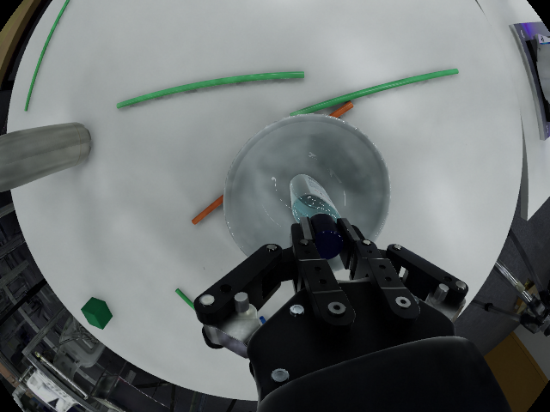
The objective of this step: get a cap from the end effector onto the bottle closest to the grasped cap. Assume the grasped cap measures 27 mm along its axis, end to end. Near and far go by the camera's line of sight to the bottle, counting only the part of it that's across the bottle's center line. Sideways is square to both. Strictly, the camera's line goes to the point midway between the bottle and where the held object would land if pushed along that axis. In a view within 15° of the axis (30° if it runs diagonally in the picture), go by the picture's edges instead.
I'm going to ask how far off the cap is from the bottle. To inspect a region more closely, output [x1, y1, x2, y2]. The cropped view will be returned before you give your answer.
[260, 190, 360, 290]
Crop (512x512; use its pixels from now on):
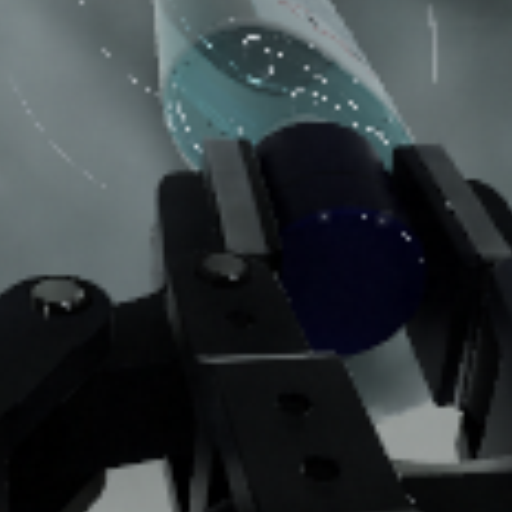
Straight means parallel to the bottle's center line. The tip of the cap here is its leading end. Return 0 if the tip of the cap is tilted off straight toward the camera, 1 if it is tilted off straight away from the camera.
0
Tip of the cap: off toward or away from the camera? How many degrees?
Toward, 5°
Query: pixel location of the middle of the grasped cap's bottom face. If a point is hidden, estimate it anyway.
(308, 190)
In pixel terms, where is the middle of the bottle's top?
(302, 159)
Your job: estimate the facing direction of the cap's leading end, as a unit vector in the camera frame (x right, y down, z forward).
[0.02, -0.42, 0.91]
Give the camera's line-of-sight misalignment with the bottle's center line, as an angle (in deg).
25°
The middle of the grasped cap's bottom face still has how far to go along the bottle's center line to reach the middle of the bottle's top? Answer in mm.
11 mm
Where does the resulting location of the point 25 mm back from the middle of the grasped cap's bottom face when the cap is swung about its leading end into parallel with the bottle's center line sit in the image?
(336, 269)
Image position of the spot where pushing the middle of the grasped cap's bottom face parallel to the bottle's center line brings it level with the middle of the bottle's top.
(298, 161)
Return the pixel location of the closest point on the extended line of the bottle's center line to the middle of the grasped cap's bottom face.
(312, 187)
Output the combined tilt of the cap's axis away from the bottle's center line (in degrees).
5°
